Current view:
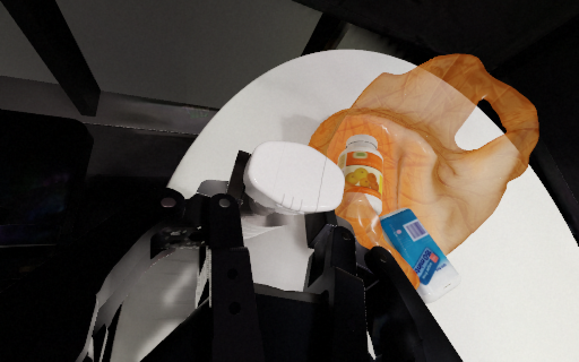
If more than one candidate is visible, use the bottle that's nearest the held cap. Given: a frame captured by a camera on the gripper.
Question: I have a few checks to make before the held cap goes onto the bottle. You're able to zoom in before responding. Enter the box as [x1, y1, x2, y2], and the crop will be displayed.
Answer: [210, 140, 340, 270]
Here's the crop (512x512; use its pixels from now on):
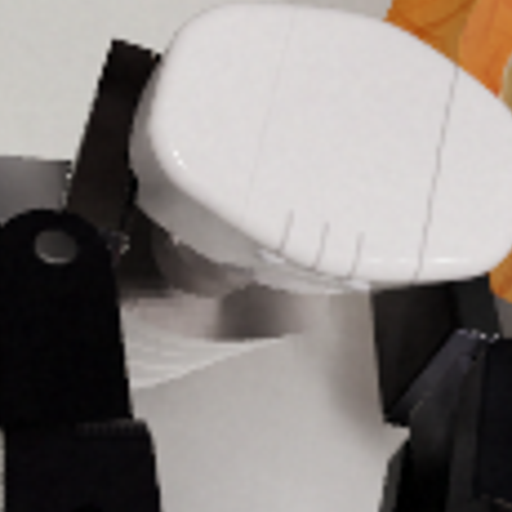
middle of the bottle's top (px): (229, 224)
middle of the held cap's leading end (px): (296, 174)
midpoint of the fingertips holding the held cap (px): (273, 140)
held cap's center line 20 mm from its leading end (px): (355, 141)
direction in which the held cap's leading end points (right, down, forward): [-0.35, 0.20, 0.92]
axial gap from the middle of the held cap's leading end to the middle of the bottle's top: 17.4 mm
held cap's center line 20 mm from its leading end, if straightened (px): (363, 122)
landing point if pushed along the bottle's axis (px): (252, 208)
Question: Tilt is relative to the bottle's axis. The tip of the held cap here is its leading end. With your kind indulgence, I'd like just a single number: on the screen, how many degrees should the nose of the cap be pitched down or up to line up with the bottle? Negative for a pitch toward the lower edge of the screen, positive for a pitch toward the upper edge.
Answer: -7°
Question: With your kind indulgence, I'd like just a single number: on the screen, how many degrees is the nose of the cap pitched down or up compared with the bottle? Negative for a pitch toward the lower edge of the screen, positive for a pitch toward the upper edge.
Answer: +7°
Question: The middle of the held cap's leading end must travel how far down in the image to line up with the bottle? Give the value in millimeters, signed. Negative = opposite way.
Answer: +2.9
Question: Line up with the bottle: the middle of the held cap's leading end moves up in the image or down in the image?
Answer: down
